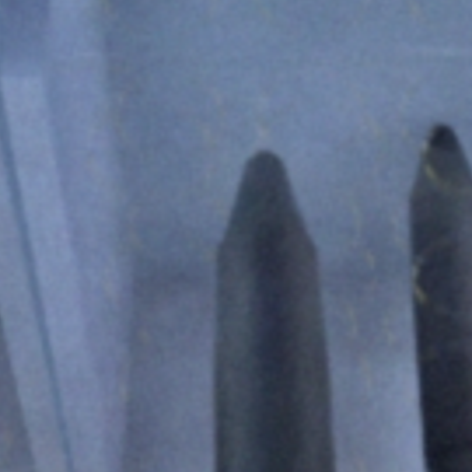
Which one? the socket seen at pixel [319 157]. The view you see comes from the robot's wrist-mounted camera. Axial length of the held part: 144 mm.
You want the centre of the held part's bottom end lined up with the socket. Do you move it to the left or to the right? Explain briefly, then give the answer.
Leading end at (264, 159), socket at (319, 157)
Gap along the axis ≈ 3.4 mm
Pushed straight in, it lands at (263, 136)
Its miss has a component of 54.9 px to the left
Scale that way ≈ 9.83 px/mm
Offset = 54.9 / 9.83 = 5.6 mm
Final answer: right
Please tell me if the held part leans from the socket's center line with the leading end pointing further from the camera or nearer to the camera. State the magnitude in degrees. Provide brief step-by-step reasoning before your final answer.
If it were straight, the held part would be seen about 39° from end-on
It's seen about 44° from end-on
Its rear end leans 44 - 39 = 5° further from the camera, so its leading end points nearer to the camera
Final answer: nearer, 5°
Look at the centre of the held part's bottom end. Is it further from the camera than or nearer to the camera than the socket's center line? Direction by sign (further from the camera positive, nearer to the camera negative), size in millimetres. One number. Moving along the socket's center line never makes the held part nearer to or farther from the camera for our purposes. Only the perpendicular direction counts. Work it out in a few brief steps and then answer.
Leading end at (264, 159), socket at (319, 157)
Gap along the axis ≈ 3.4 mm
Pushed straight in, it lands at (263, 136)
Its miss has a component of 22.7 px nearer to the camera
Scale that way ≈ 8.04 px/mm
Offset = 22.7 / 8.04 = 2.8 mm
Final answer: -2.8
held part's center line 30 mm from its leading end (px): (272, 401)
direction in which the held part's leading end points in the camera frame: [-0.04, -0.87, 0.49]
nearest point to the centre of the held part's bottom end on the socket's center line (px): (320, 180)
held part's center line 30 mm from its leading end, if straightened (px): (267, 380)
